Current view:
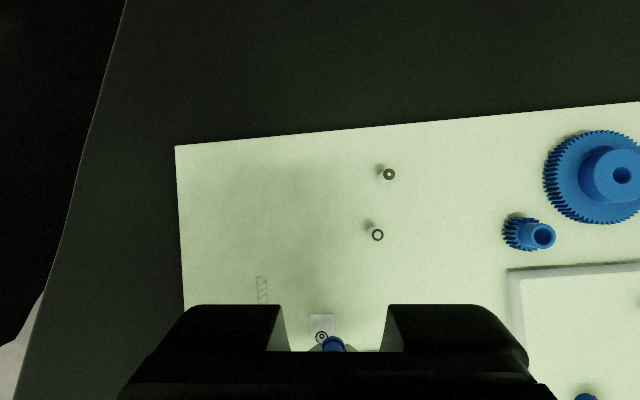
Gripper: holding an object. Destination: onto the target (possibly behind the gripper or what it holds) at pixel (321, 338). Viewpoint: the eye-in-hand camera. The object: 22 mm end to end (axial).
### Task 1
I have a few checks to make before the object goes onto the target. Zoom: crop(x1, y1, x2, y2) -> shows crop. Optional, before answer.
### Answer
crop(270, 300, 370, 400)
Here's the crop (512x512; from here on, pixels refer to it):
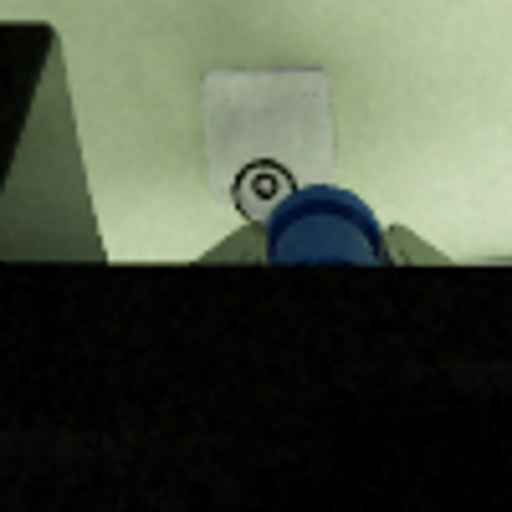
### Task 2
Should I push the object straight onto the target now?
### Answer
Not yet. Shift the object 7 mm left and 1 mm to the far side. Then slide it straight on.
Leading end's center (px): [322, 247]
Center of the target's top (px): [264, 194]
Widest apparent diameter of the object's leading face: 131 px
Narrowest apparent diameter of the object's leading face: 126 px
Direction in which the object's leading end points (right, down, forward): [0.04, 0.06, 1.00]
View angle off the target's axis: 27°
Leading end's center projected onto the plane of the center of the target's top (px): [322, 191]
